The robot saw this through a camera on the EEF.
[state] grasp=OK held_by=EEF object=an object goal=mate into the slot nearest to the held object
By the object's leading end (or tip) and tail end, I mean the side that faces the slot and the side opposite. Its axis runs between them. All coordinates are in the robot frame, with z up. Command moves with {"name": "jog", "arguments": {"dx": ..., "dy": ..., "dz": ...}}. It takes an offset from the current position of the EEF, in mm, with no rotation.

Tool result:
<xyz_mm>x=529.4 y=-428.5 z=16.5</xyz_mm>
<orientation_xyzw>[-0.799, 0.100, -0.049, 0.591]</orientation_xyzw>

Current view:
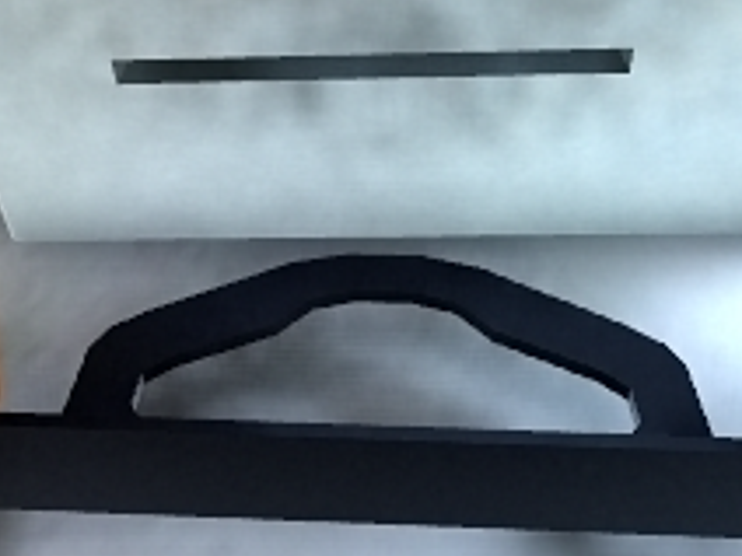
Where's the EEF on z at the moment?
16.5

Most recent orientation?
[-0.799, 0.100, -0.049, 0.591]
